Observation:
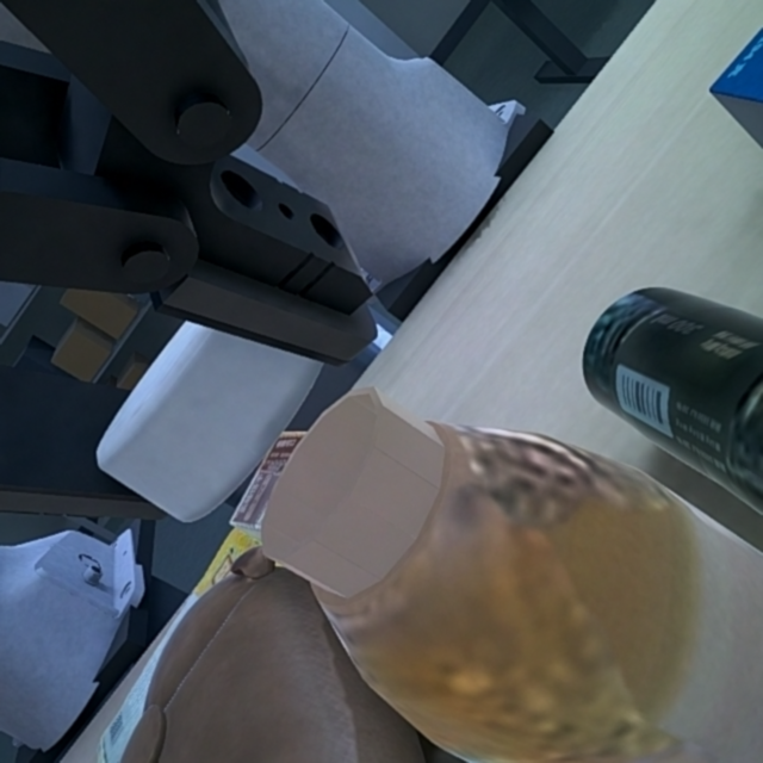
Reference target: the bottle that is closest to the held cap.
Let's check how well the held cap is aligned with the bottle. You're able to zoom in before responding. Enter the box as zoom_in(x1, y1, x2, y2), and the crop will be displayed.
zoom_in(40, 230, 500, 690)
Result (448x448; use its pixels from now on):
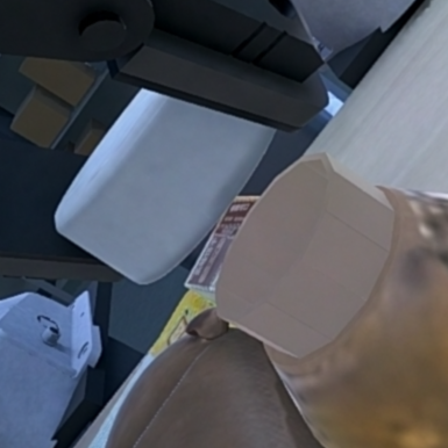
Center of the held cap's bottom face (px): (211, 185)
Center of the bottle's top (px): (270, 233)
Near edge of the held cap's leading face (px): (236, 199)
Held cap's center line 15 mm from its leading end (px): (136, 131)
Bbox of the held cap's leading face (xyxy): [138, 91, 287, 286]
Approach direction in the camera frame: [0.76, 0.53, 0.37]
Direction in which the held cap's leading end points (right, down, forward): [0.75, 0.59, 0.29]
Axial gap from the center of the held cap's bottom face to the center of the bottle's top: 13.8 mm
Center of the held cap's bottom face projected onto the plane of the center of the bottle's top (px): (277, 227)
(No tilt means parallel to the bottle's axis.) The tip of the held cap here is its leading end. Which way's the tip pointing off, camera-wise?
Toward the camera.
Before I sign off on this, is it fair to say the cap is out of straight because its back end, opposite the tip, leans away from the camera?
Yes
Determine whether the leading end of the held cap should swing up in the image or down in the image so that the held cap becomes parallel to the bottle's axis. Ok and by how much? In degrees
Up, 4 degrees
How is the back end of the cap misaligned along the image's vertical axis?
Tilted up
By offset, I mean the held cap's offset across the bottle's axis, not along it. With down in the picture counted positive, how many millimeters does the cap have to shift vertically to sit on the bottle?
1.4 mm
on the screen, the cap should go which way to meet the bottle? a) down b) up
a
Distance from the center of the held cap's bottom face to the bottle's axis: 1.8 mm
